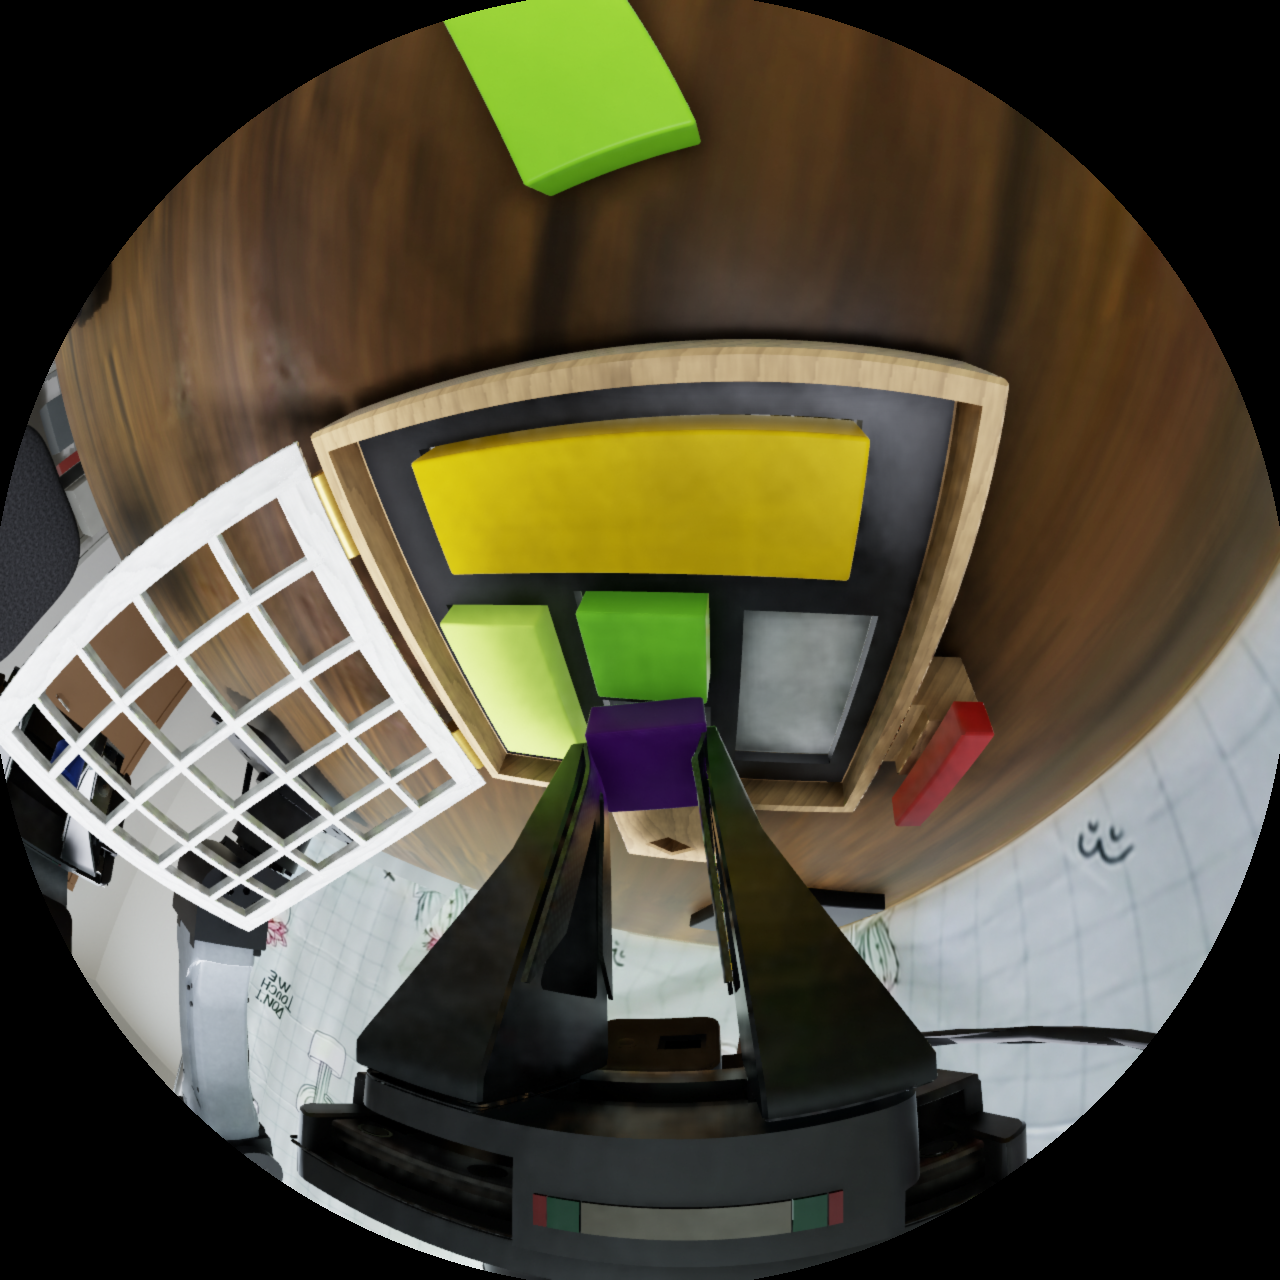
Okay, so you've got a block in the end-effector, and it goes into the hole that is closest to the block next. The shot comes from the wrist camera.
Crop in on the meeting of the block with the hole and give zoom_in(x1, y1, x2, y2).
zoom_in(530, 600, 750, 820)
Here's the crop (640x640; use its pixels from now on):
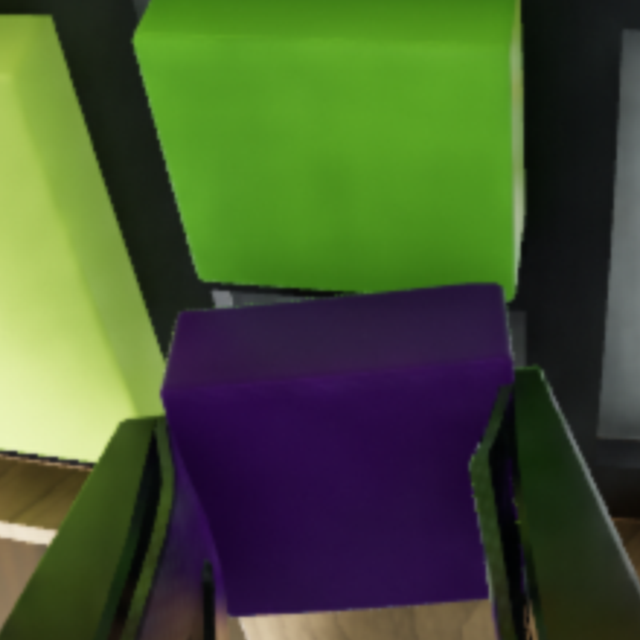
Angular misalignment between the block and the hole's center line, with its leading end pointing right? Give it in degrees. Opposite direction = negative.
-6
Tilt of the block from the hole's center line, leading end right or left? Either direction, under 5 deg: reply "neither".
Left
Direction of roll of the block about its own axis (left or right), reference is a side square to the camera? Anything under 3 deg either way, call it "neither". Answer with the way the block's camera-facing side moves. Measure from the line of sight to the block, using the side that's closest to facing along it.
Left
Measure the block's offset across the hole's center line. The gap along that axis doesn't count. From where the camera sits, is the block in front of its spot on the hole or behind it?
in front
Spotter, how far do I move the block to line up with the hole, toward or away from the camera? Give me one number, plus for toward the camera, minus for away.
-12.7 mm
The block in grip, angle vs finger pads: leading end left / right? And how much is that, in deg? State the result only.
0 deg
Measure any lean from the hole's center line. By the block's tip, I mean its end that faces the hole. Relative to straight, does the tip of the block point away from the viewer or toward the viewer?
away
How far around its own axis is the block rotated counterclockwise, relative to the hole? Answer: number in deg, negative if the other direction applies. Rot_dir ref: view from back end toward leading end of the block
4
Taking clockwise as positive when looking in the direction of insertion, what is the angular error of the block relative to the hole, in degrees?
-4°
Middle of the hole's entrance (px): [378, 393]
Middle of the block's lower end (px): [359, 416]
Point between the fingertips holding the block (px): [354, 461]
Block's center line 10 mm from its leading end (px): [356, 495]
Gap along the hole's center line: 1.14 cm
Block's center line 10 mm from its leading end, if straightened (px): [339, 513]
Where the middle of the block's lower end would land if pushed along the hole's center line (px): [380, 316]
